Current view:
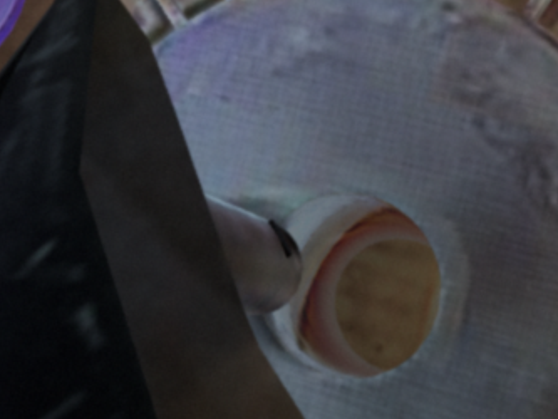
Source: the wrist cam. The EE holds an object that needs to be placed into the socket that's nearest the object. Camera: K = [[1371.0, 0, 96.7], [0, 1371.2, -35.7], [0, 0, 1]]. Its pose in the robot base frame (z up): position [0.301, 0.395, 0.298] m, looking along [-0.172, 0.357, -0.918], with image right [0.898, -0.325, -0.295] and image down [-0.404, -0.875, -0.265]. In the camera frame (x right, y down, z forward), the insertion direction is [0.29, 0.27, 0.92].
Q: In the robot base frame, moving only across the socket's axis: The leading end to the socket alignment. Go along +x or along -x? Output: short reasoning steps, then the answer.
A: Move right ≈ 12.2 mm, along [0.94, -0.34, 0.00]
Move down in the image ≈ 2.3 mm, along [-0.34, -0.94, 0.00]
x: 12.2 × 0.94 + 2.3 × -0.34 = 10.7 mm
So: +x
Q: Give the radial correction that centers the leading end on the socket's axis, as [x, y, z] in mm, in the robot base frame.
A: [10.7, -6.3, 0.0]
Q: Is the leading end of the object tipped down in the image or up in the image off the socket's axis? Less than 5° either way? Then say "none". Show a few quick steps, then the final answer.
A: Leading end at (256, 266)
10 mm back along its center line: (242, 263)
If it were straight, that would be at (242, 262)
The difference has a component of 1.3 px down in the image
At about 7.24 px/mm, that's 1.3 / 7.24 = 0.2 mm
Its tail end leans asin(0.2 / 10) = 1° that way, so its leading end points up in the image
So: none
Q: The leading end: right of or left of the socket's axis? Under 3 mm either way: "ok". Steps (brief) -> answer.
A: Leading end at (256, 266), socket at (347, 283)
Gap along the axis ≈ 8.7 mm
Pushed straight in, it lands at (266, 270)
Its miss has a component of 80.3 px left
Scale that way ≈ 6.57 px/mm
Offset = 80.3 / 6.57 = 12.2 mm
So: Left
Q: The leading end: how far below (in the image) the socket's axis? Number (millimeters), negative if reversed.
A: -2.3
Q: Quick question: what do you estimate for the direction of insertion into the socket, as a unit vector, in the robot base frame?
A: [0.00, 0.00, -1.00]
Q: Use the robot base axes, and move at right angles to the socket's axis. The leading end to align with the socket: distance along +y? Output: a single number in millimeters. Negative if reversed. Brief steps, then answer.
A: Move right ≈ 12.2 mm, along [0.94, -0.34, 0.00]
Move down in the image ≈ 2.3 mm, along [-0.34, -0.94, 0.00]
y: 12.2 × -0.34 + 2.3 × -0.94 = -6.3 mm
So: -6.3
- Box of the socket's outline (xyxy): [257, 192, 441, 378]
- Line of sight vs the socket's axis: 8°
